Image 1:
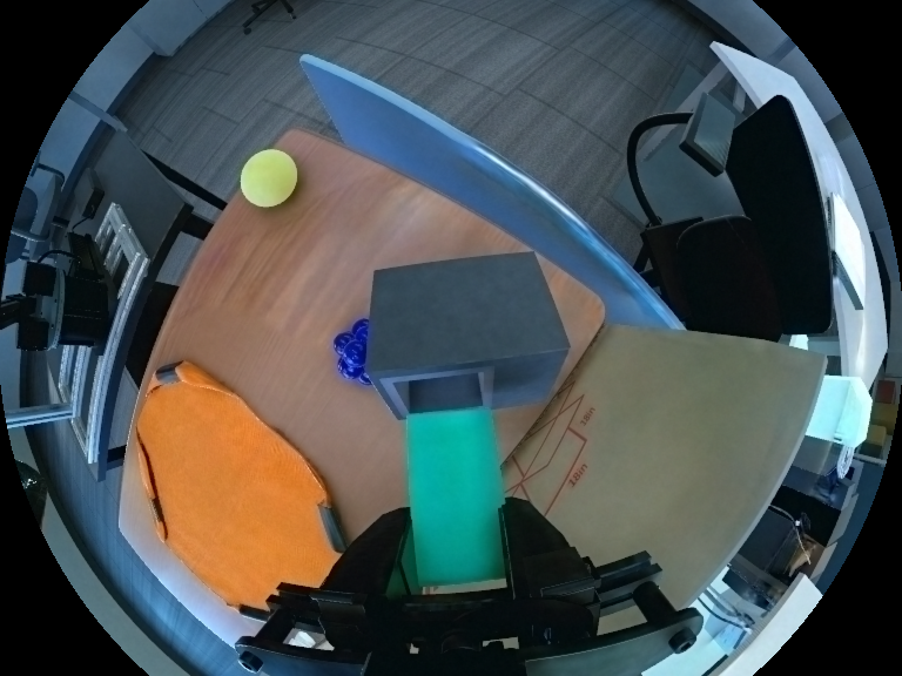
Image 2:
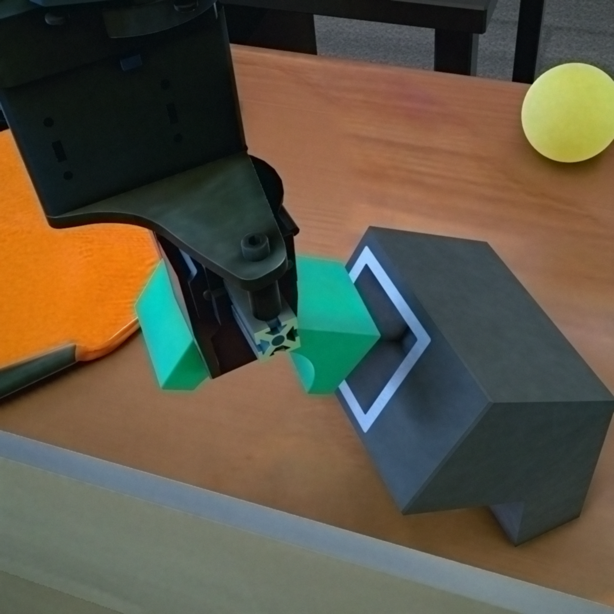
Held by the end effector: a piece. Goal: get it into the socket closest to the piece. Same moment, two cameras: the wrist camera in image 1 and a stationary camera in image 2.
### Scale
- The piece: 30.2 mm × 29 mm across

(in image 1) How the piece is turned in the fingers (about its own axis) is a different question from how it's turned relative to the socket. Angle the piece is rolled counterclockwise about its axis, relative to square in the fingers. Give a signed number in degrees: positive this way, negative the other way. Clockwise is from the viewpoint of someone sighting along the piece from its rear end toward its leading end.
-8

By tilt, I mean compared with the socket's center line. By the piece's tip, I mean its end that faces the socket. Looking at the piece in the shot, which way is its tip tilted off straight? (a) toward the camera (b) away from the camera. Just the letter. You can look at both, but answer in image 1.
b

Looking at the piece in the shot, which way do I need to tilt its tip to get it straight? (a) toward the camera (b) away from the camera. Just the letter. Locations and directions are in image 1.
a

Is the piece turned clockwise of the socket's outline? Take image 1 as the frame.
Yes.

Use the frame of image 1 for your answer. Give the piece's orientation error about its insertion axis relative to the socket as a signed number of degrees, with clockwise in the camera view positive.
5°

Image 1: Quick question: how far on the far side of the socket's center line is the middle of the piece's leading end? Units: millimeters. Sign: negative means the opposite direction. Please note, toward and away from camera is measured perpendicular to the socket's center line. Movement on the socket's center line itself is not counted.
-6.0

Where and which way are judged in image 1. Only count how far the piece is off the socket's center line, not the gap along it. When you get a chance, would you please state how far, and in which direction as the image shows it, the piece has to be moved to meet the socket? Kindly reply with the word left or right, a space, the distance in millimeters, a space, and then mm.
left 1.7 mm

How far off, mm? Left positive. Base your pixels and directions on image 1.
-1.7 mm

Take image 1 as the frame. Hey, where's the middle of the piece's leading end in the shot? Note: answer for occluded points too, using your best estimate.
(448, 425)

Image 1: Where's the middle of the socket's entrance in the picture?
(442, 395)

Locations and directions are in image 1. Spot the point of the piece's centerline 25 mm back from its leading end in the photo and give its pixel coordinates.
(454, 486)

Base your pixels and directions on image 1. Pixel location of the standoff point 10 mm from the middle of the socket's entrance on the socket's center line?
(444, 417)

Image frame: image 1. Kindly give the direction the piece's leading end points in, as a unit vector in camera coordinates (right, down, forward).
[-0.09, -0.79, 0.61]

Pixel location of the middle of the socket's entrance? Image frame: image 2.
(365, 338)

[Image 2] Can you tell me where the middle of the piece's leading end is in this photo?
(337, 328)

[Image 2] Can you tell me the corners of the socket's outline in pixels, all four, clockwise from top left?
(366, 262), (417, 339), (365, 415), (320, 337)

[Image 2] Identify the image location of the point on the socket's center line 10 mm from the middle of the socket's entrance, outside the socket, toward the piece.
(341, 337)

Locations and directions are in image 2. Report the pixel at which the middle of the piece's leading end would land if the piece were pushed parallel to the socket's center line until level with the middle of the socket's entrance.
(376, 330)

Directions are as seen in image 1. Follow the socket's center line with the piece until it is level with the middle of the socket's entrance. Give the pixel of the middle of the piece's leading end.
(445, 389)
